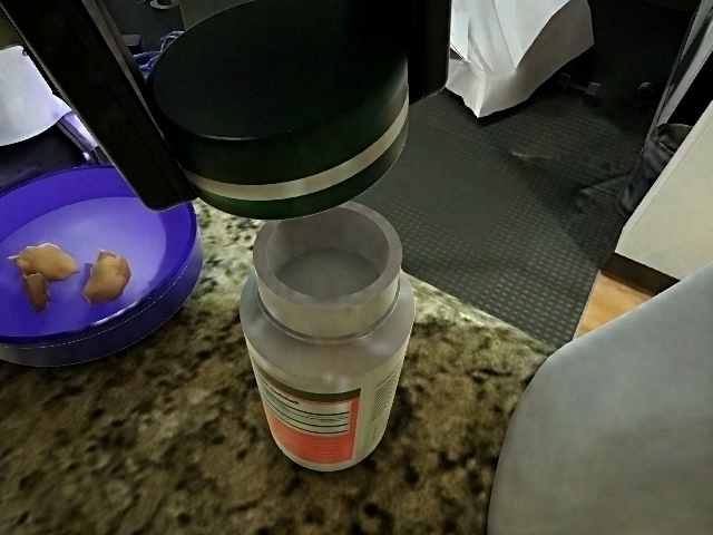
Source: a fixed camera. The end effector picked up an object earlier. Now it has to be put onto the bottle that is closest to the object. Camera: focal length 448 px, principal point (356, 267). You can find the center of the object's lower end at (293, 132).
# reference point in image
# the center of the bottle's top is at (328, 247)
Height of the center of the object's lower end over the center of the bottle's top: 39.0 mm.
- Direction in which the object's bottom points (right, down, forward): [0.12, 0.55, 0.83]
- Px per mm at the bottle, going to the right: 4.0

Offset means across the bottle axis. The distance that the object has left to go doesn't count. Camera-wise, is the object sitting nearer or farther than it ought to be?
nearer

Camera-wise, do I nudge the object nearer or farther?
farther

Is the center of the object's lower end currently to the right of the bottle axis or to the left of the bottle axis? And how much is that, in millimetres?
6.4 mm left

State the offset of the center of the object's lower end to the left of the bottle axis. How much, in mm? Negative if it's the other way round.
6.4

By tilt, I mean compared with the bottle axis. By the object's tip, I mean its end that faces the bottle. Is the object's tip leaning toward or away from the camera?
It's leaning away from the camera.

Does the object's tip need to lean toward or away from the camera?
It needs to lean toward the camera.
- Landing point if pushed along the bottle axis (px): (303, 274)
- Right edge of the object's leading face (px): (407, 115)

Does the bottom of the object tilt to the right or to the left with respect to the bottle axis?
Right

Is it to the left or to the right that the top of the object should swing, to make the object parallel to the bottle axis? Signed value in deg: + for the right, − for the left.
10
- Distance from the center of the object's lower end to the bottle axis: 10.5 mm
